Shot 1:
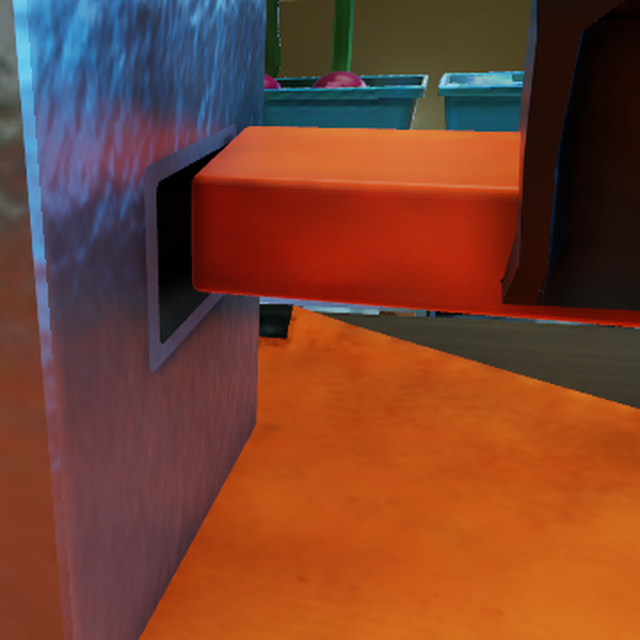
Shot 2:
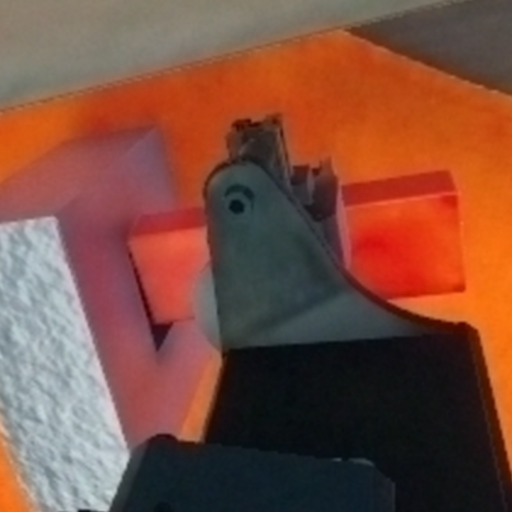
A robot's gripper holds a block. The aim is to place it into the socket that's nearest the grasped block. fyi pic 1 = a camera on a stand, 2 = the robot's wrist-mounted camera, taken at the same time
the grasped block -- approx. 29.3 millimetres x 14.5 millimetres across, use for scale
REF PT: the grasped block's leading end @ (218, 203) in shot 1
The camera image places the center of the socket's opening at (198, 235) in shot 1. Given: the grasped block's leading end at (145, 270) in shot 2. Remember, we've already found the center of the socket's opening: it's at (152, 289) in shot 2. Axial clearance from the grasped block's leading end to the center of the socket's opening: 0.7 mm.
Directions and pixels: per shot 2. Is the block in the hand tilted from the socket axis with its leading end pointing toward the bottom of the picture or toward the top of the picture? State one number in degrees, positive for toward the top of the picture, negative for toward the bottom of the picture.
-0.9
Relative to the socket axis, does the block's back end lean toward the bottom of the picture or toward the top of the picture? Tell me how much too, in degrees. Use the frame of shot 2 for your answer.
up, 0.9 deg
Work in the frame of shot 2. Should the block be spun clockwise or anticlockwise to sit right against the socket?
clockwise
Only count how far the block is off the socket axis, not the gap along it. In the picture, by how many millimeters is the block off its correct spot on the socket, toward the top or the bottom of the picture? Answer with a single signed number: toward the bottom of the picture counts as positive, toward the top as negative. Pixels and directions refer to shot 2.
-6 mm
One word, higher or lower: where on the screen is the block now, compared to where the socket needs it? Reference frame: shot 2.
higher
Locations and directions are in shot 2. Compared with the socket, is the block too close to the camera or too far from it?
Too close
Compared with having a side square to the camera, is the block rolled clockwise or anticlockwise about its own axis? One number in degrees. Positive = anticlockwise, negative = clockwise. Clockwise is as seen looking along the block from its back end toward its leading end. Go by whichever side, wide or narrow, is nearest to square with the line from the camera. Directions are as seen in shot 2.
28.5
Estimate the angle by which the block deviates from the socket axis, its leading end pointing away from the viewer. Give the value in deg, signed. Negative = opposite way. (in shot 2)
-1.3
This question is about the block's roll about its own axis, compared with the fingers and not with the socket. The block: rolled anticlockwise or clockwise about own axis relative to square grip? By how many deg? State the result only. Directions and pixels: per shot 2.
clockwise, 0.4 deg
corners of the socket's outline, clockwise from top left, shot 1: (156, 183), (230, 142), (228, 274), (159, 347)
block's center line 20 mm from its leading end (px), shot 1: (372, 211)
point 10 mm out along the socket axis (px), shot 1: (275, 238)
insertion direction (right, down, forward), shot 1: [-0.94, -0.11, 0.33]
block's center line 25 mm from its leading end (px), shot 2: (228, 259)
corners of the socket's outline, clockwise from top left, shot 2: (148, 225), (173, 321), (157, 354), (127, 251)
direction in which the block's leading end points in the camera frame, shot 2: [-0.95, 0.13, 0.27]
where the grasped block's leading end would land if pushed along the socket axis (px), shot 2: (143, 270)
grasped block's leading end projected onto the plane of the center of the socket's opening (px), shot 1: (213, 203)
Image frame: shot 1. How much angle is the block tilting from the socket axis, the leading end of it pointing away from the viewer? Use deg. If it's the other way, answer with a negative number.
-0.6
